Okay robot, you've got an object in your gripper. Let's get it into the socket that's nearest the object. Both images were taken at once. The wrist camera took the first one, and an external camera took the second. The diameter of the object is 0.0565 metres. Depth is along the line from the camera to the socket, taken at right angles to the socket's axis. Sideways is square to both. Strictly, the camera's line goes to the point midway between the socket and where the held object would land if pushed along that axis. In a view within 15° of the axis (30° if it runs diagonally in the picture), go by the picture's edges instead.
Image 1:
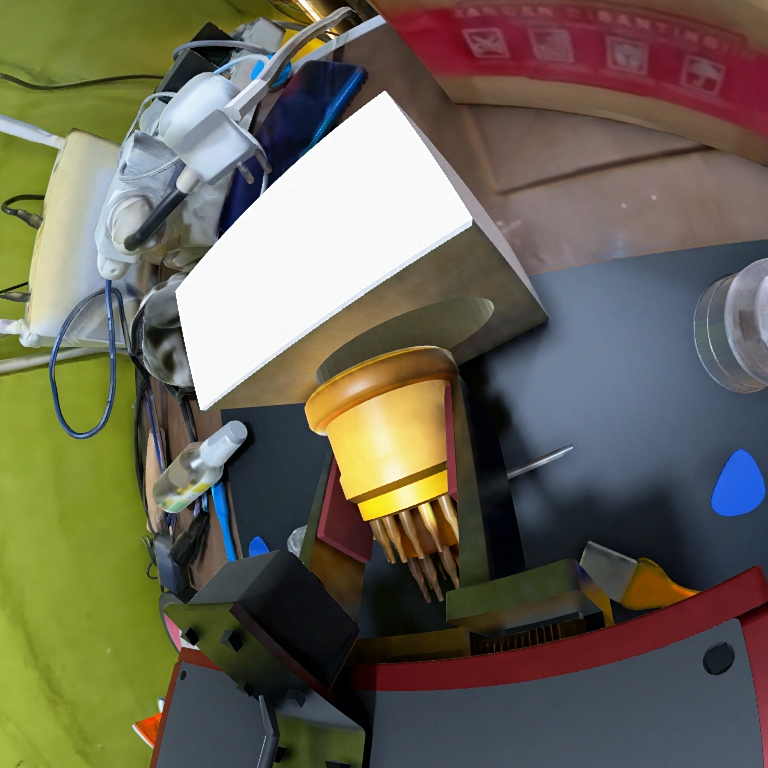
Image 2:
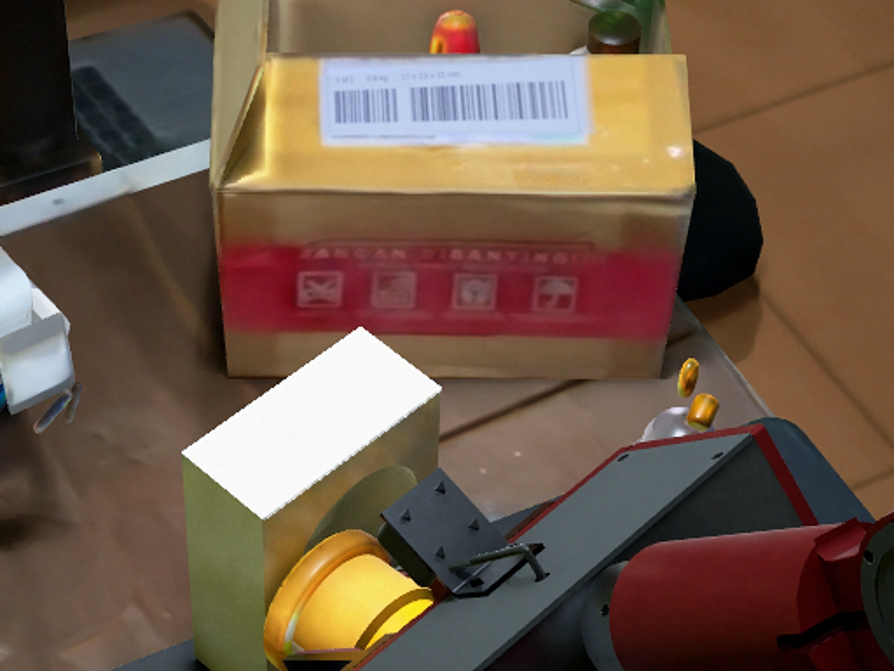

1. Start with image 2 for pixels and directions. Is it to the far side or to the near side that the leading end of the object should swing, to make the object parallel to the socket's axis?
near side
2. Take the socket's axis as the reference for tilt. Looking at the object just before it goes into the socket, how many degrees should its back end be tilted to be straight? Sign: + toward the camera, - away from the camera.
-2°
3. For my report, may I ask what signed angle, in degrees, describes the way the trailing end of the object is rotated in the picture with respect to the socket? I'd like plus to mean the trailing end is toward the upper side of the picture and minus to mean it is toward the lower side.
+3°
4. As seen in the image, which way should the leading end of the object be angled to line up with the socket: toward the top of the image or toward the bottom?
top
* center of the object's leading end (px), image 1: (377, 381)
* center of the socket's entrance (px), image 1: (406, 347)
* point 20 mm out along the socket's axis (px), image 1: (432, 407)
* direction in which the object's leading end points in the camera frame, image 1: [-0.35, -0.90, 0.26]
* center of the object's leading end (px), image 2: (317, 596)
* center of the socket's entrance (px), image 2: (358, 535)
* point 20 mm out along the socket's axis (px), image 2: (398, 568)
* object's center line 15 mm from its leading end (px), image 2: (347, 618)
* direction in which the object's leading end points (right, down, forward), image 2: [-0.73, -0.47, 0.49]
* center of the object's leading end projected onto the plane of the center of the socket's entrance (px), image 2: (313, 593)
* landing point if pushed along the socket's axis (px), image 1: (376, 377)
